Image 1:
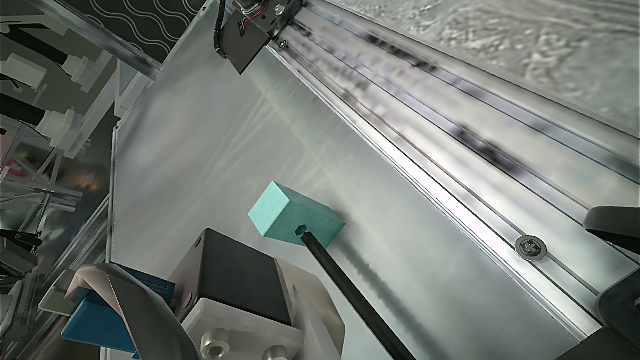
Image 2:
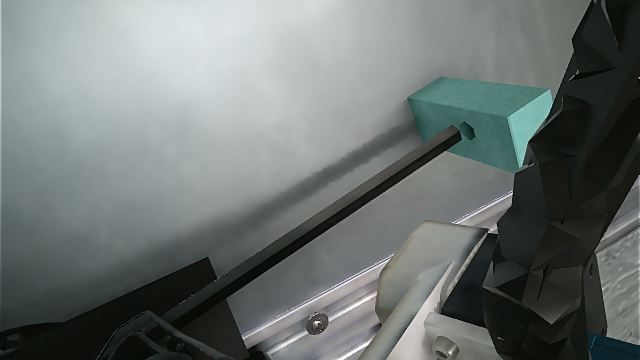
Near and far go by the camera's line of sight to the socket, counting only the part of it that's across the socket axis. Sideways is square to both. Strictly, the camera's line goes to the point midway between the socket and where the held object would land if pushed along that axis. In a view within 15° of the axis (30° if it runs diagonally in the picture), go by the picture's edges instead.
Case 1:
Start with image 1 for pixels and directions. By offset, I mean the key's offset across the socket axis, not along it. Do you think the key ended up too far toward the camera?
No
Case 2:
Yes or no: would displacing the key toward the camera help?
Yes
